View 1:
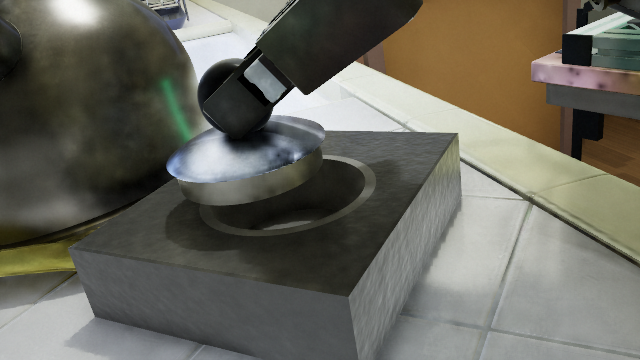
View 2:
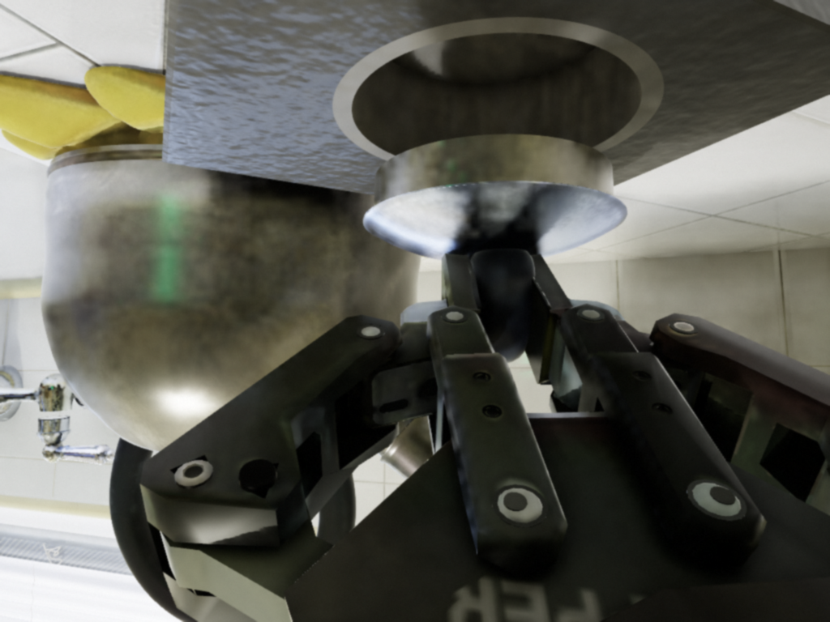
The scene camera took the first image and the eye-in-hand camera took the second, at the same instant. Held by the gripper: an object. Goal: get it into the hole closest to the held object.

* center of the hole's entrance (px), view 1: (287, 189)
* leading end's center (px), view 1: (252, 170)
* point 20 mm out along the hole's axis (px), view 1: (279, 151)
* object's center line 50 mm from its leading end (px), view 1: (227, 67)
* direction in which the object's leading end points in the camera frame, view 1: [0.17, 0.89, 0.41]
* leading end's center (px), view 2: (490, 182)
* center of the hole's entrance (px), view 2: (491, 117)
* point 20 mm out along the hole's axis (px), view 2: (492, 188)
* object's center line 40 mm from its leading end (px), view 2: (491, 317)
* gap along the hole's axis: 13 mm
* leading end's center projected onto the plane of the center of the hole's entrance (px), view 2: (490, 140)
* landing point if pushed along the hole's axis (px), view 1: (257, 194)
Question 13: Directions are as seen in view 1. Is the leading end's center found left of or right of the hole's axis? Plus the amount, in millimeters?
left, 15 mm
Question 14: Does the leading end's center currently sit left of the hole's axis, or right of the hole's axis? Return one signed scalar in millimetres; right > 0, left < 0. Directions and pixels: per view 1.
-15
